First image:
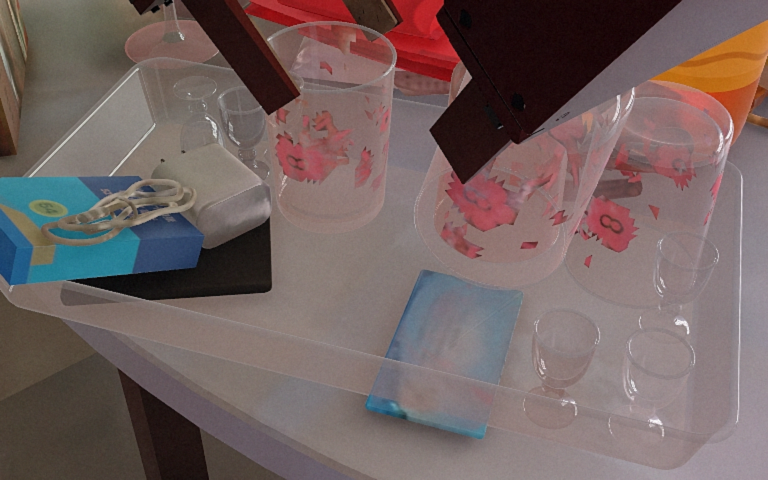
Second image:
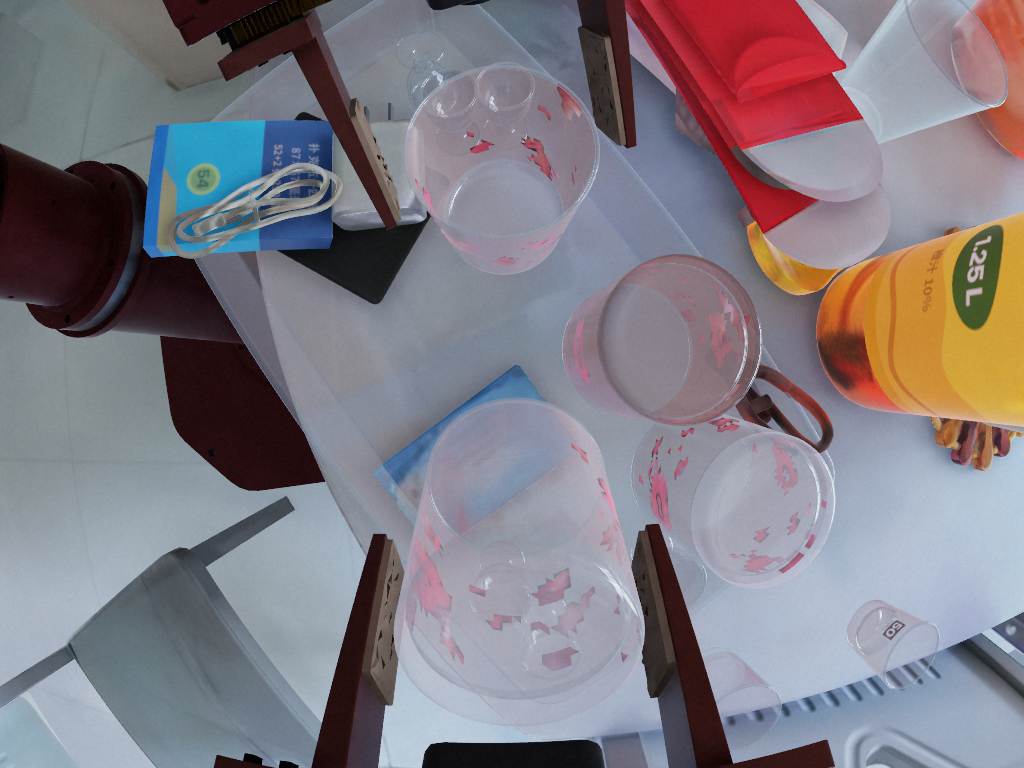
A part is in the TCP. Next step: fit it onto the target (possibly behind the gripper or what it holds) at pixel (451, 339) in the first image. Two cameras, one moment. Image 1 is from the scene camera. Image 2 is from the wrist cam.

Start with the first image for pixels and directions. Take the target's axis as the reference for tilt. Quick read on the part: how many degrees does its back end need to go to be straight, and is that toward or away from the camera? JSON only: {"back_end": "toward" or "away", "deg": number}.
{"back_end": "away", "deg": 10}
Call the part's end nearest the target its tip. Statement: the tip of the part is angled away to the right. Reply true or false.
false
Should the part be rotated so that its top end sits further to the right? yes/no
no
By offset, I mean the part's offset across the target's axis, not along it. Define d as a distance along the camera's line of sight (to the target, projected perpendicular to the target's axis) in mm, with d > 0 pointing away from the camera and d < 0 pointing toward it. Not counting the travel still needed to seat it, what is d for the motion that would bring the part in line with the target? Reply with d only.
-12.0
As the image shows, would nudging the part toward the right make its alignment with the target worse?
Yes
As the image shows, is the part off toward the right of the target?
Yes
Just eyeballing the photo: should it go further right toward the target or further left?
It should go further left.
